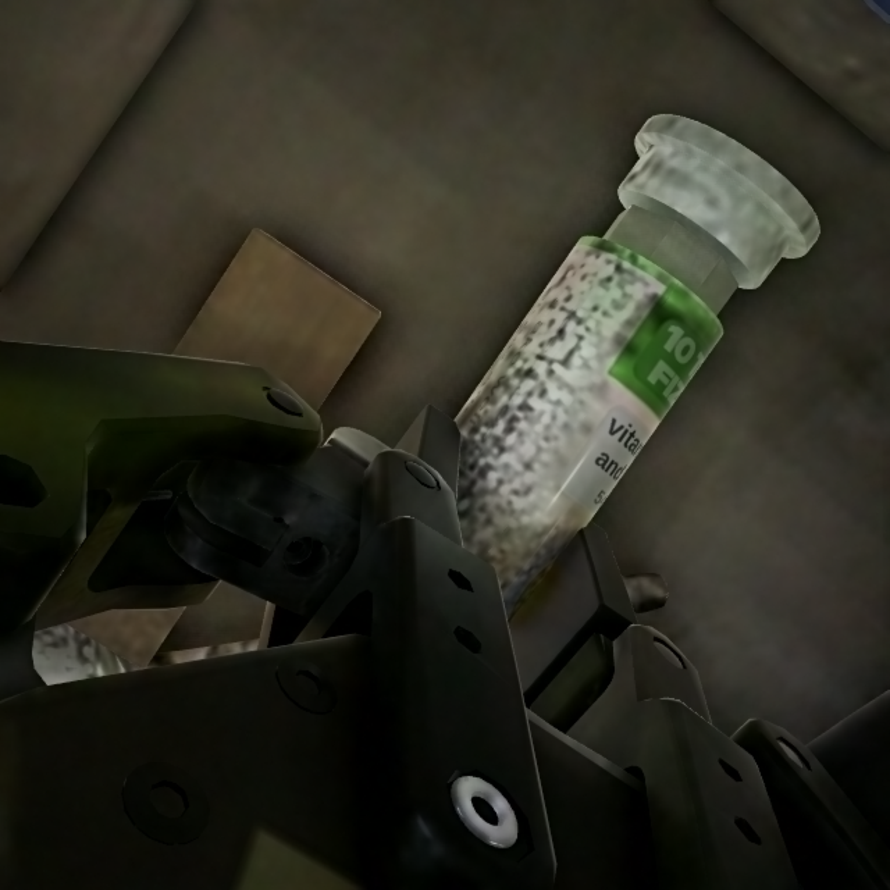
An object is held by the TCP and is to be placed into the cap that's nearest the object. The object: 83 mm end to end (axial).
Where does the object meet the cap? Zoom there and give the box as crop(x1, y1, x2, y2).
crop(360, 70, 890, 600)
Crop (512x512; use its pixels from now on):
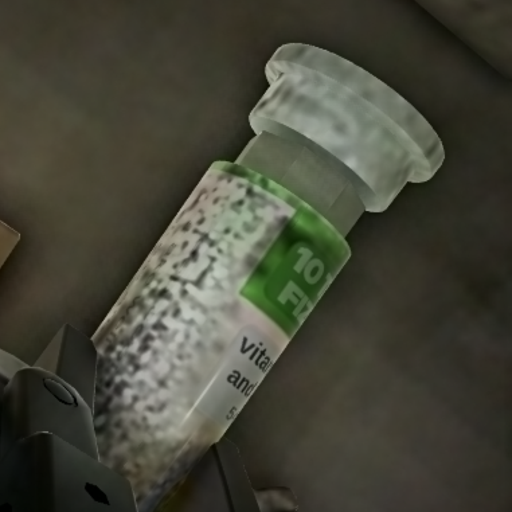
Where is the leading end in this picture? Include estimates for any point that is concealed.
(307, 172)
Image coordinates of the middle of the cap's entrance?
(315, 164)
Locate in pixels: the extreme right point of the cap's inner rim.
(380, 210)
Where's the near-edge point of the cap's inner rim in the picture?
(326, 149)
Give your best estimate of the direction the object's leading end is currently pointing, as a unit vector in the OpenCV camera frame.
[0.58, -0.81, -0.04]
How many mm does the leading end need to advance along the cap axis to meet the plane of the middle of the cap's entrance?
1.5 mm
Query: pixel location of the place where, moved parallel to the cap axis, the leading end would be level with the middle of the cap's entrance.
(312, 165)
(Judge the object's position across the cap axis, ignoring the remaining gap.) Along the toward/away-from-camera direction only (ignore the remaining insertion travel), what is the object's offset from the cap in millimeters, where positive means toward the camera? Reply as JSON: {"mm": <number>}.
{"mm": -2.3}
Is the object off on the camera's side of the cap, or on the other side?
the other side
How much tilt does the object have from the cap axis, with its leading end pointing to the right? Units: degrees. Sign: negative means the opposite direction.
-1
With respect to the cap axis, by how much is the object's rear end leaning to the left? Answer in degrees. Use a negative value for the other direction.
-1
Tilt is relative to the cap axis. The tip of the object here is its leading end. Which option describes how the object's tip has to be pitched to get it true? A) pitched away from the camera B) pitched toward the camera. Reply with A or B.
B
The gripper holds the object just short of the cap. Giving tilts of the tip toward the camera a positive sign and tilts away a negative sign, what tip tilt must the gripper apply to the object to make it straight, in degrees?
+5°
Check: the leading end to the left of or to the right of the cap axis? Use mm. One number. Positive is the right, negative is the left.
-0.2
